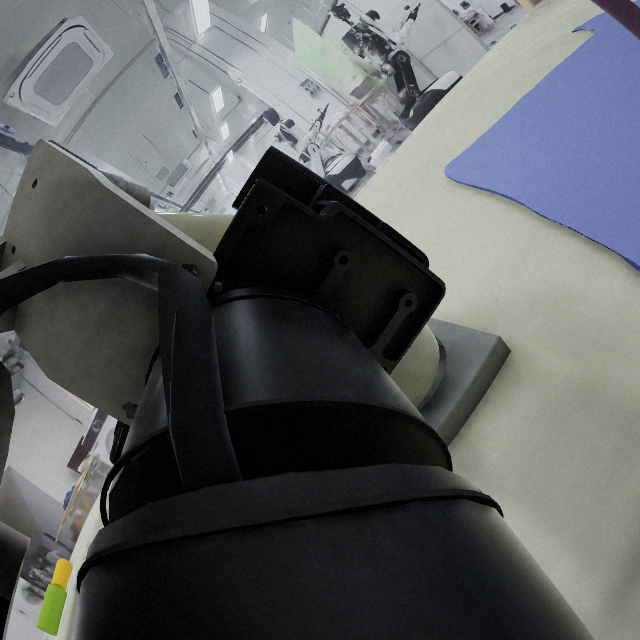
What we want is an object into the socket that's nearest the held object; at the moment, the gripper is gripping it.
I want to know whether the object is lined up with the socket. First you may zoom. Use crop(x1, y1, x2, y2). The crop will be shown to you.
crop(300, 300, 510, 510)
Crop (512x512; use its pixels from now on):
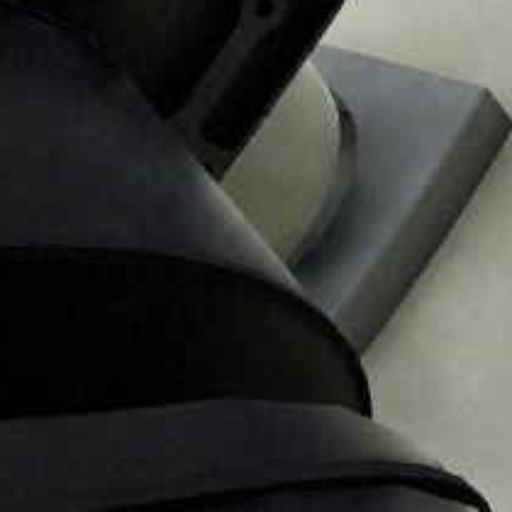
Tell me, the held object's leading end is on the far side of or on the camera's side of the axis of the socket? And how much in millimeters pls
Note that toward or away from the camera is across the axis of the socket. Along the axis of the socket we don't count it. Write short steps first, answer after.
Leading end at [257, 182], socket at [253, 186]
Gap along the axis ≈ 9.9 mm
Pushed straight in, it lands at [280, 200]
Its miss has a component of 30.0 px towards the camera
Scale that way ≈ 2.25 px/mm
Offset = 30.0 / 2.25 = 13.3 mm
Answer: camera's side, 13.3 mm
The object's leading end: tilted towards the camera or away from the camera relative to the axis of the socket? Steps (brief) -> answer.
If it were straight, the object would be seen about 53° from end-on
It's seen about 59° from end-on
Its tail end leans 59 - 53 = 6° away from the camera, so its leading end points towards the camera
Answer: towards
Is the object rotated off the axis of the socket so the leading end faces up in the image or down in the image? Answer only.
up
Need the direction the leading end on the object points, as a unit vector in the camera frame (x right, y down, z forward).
[0.86, 0.46, 0.23]
